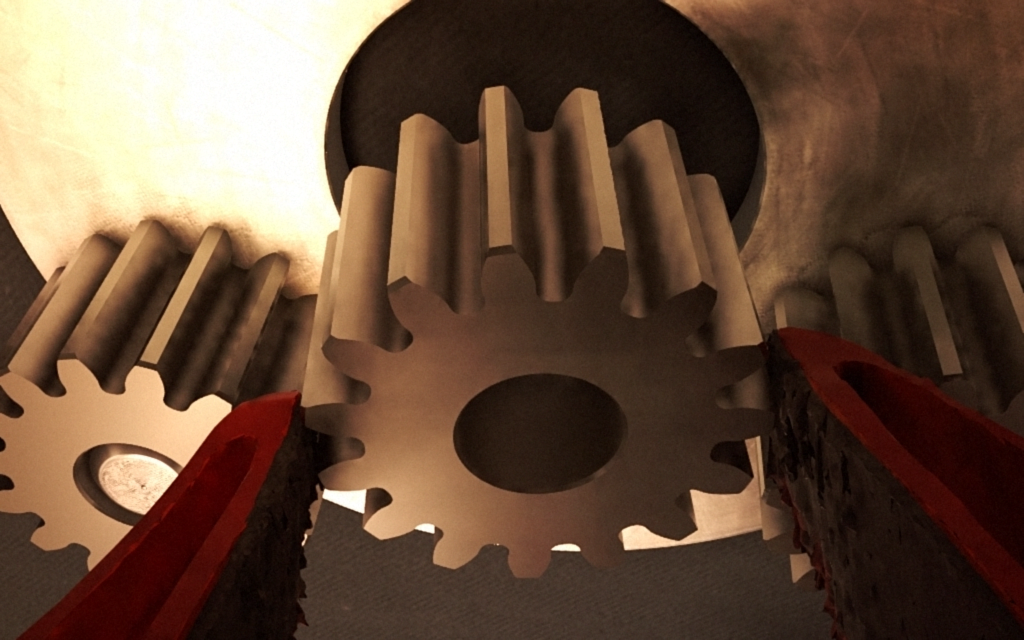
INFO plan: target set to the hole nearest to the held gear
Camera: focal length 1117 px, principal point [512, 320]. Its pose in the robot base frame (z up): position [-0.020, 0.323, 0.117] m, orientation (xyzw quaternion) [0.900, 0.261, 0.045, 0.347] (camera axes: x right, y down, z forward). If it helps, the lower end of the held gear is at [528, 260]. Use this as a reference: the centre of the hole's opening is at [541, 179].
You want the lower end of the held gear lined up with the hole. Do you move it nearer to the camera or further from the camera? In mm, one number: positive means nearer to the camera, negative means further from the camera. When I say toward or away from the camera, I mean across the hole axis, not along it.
0.6

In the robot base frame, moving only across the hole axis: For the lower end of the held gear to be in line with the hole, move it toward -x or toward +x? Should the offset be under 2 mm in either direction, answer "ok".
ok

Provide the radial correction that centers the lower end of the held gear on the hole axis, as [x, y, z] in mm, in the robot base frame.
[-0.1, 0.5, 0.0]
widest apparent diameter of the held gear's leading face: 401 px
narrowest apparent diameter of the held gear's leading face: 316 px
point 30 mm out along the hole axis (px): [516, 353]
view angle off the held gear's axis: 37.9 deg
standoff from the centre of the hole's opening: 14.7 mm
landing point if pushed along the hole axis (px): [539, 183]
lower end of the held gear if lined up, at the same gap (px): [530, 256]
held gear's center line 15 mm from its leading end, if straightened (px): [514, 354]
